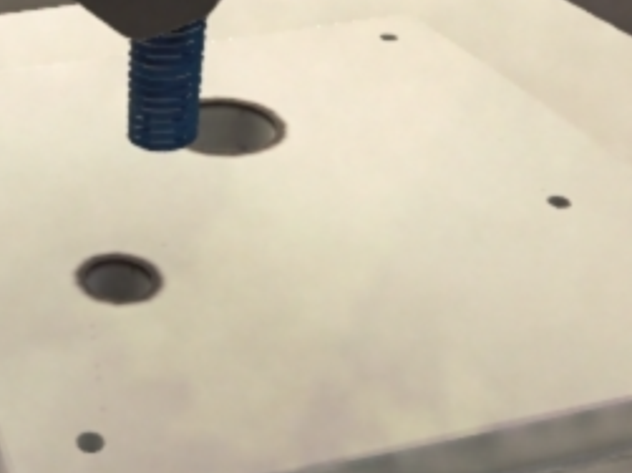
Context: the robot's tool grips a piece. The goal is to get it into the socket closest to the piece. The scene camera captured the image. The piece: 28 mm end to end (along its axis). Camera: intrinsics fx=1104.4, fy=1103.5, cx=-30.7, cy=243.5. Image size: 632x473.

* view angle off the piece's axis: 60.5°
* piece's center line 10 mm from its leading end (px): (167, 58)
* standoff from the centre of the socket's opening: 30.1 mm
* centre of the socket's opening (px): (118, 278)
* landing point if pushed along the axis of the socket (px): (151, 339)
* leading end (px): (162, 137)
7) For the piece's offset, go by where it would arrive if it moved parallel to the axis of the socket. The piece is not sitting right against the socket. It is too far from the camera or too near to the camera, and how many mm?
Too near to the camera, by 13.2 mm.
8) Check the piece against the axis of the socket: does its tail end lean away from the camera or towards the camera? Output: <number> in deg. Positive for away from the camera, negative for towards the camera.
-0.8
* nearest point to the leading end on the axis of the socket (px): (124, 85)
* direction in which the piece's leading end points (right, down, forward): [0.04, 0.82, 0.58]
